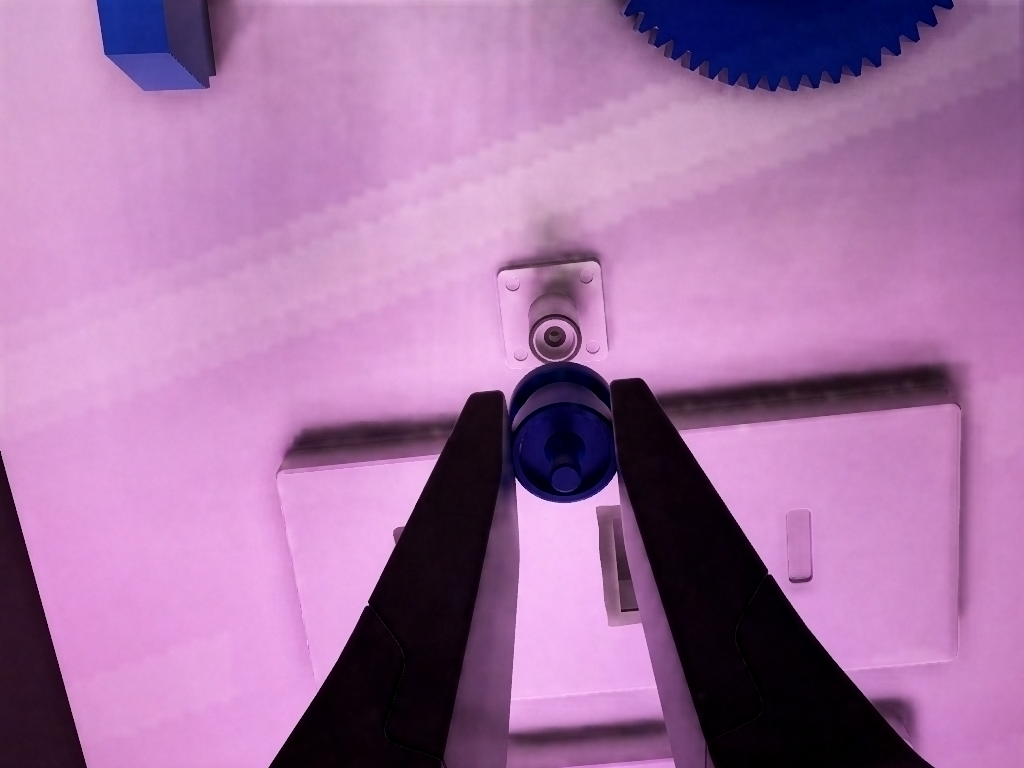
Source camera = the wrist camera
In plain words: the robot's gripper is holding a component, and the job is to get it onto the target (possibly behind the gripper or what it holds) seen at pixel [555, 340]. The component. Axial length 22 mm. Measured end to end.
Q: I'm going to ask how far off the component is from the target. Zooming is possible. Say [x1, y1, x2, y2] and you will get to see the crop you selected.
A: [440, 280, 720, 560]
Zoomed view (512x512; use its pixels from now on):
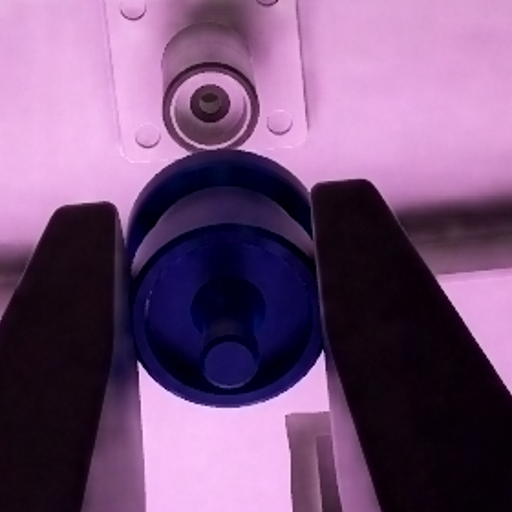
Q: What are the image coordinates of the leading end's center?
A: [224, 238]
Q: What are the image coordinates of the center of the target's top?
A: [210, 111]
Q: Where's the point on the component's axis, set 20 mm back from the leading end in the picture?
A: [230, 350]
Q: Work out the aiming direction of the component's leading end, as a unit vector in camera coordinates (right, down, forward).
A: [0.02, -0.34, 0.94]
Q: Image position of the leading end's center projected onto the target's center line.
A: [219, 212]
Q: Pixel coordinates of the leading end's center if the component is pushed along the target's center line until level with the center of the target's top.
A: [215, 134]
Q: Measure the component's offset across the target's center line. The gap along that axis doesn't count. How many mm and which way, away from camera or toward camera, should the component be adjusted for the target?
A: 2 mm toward the camera.
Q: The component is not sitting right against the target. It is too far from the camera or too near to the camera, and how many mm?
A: Too far from the camera, by 2 mm.
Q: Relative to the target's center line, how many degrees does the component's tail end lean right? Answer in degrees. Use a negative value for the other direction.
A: -0.8
